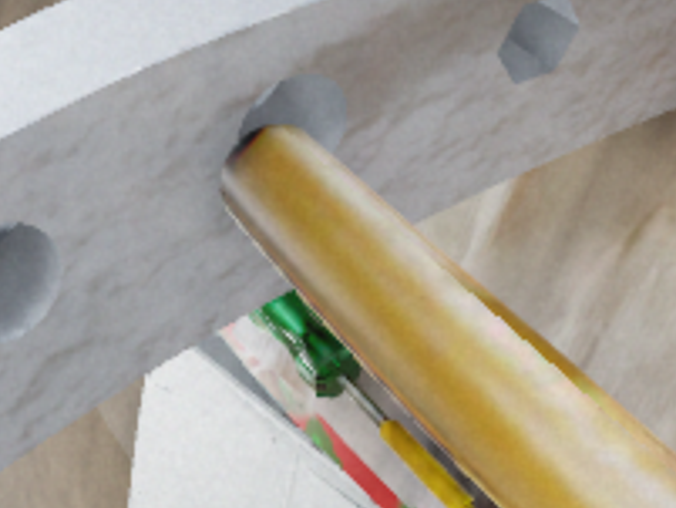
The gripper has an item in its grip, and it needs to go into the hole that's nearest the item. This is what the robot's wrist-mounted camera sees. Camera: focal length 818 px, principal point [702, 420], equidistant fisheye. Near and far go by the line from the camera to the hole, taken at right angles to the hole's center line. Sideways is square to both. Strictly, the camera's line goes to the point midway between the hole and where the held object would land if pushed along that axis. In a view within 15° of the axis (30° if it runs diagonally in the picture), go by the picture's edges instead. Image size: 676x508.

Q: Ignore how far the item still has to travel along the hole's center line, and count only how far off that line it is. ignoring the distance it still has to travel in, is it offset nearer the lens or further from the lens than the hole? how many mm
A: nearer the lens, 5.8 mm

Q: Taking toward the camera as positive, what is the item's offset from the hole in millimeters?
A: 5.8 mm

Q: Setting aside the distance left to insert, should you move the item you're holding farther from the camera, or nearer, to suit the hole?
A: Farther

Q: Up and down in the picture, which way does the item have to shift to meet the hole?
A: Up

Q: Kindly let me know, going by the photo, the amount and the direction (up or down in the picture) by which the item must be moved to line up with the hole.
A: Up, 8.9 mm

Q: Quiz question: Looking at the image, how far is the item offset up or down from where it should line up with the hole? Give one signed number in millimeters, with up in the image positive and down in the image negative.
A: -8.9 mm
